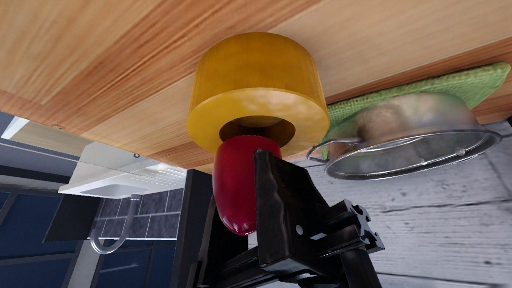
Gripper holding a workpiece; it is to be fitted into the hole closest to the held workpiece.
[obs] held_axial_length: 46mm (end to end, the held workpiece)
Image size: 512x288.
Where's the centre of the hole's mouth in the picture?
(258, 137)

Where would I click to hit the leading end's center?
(249, 159)

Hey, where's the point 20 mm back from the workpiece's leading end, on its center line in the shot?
(249, 187)

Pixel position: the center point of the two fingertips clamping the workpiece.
(249, 178)

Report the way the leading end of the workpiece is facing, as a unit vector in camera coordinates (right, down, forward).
[-0.05, -0.69, 0.72]

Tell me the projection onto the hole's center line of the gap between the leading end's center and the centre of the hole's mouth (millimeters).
8 mm

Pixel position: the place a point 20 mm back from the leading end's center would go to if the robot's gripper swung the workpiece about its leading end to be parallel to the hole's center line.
(249, 192)

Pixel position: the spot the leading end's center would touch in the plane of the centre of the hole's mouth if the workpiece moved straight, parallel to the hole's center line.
(249, 148)

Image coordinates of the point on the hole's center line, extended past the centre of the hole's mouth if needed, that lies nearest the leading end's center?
(258, 149)

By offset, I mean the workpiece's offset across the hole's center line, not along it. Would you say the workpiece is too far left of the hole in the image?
Yes

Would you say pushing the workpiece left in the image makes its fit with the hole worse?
Yes

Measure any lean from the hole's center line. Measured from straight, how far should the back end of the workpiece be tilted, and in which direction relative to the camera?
20°, away from the camera

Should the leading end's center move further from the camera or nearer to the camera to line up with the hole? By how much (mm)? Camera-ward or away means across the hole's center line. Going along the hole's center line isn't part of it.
nearer, 16 mm
